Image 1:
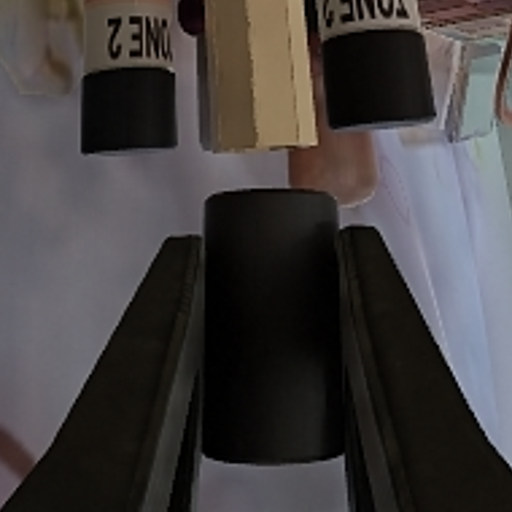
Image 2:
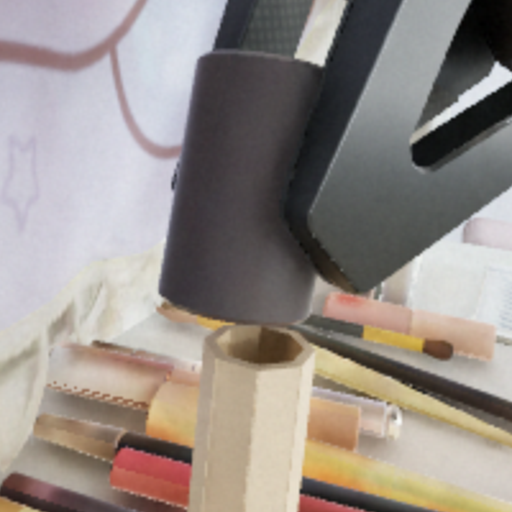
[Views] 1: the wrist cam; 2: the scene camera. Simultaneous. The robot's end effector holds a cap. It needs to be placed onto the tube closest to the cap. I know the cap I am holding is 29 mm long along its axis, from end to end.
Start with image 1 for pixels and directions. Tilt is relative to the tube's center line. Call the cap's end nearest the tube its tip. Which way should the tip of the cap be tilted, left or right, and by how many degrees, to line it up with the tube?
Left, 4 degrees
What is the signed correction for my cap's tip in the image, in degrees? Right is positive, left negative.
-4°
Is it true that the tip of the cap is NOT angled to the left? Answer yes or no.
yes
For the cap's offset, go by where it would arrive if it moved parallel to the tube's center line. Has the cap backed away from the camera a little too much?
Yes
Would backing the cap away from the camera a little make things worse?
Yes
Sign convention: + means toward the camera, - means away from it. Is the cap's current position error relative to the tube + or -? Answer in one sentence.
The error is -.
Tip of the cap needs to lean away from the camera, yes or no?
No
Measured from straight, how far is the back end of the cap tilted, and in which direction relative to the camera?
7°, toward the camera
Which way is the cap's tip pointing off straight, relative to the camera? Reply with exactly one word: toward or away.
away
